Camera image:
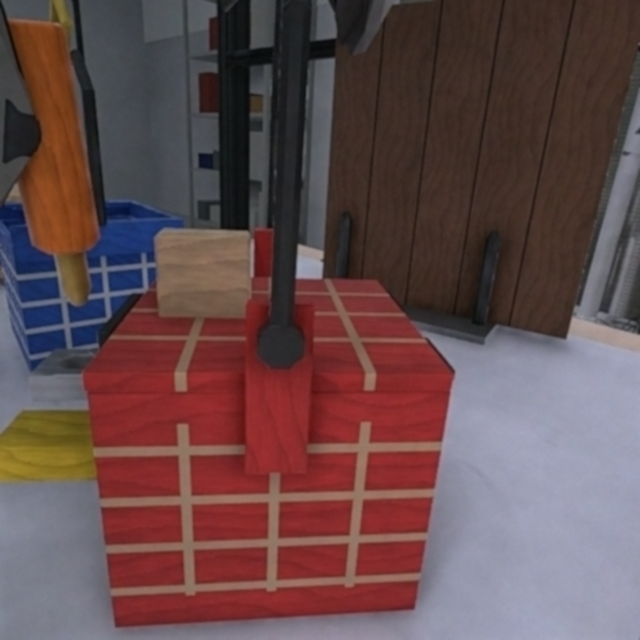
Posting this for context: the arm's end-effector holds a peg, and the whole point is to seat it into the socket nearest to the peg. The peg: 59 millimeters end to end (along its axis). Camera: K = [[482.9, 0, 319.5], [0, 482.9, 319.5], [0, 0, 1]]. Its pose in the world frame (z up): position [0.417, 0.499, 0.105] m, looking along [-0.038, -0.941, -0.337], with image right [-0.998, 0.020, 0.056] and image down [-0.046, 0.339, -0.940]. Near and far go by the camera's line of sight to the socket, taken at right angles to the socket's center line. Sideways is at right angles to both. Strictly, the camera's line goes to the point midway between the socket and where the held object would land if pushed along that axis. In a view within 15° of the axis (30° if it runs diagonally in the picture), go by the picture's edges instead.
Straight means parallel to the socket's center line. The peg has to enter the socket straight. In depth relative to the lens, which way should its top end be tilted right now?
Away from the lens
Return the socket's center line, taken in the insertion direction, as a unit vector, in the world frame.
[0.00, 0.00, -1.00]
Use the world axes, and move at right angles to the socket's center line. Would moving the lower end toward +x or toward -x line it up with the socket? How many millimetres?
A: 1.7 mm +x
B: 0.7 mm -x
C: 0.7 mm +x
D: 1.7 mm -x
A
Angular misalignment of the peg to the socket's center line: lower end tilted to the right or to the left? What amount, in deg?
right, 4 degrees
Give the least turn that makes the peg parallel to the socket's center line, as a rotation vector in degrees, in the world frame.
[9, 0, 0]
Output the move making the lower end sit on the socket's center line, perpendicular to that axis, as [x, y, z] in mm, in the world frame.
[1.7, 0.4, 0.0]
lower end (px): (79, 303)
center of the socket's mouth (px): (79, 361)
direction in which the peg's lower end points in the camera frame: [-0.06, 0.87, 0.48]
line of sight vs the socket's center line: 67 degrees
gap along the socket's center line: 15.4 mm
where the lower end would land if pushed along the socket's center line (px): (86, 360)
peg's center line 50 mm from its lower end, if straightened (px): (53, 76)
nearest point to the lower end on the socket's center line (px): (72, 303)
